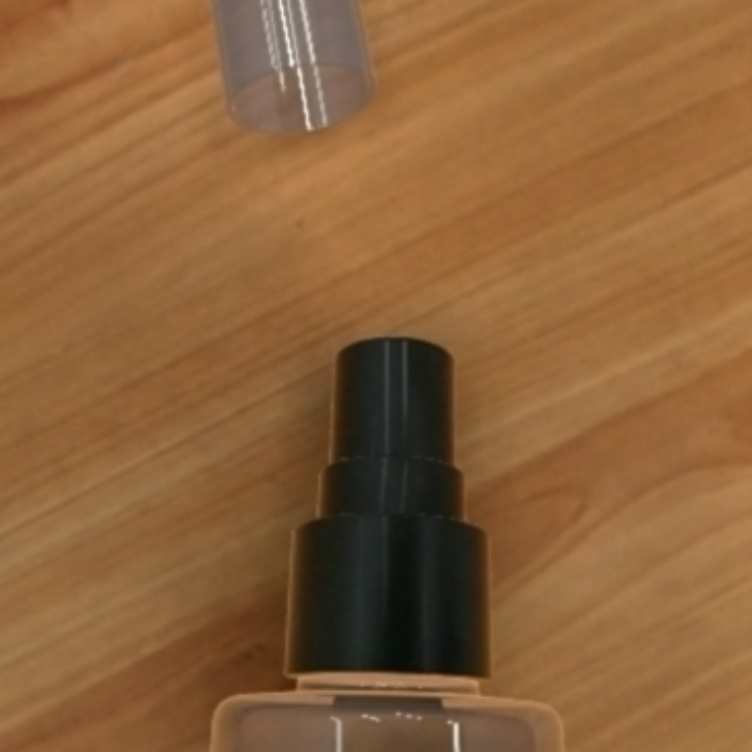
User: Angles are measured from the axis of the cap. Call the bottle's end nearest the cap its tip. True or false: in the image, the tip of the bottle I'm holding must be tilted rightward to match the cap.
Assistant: False

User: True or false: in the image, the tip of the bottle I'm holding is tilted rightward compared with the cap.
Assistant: True

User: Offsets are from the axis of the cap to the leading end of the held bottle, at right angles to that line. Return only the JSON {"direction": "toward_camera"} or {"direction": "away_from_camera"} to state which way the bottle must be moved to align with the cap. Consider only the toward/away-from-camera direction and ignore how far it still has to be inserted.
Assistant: {"direction": "away_from_camera"}

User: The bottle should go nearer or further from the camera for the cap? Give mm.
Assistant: Further, 2 mm.

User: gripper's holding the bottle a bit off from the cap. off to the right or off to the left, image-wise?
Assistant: to the right

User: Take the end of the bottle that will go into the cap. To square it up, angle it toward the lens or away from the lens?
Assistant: Toward the lens
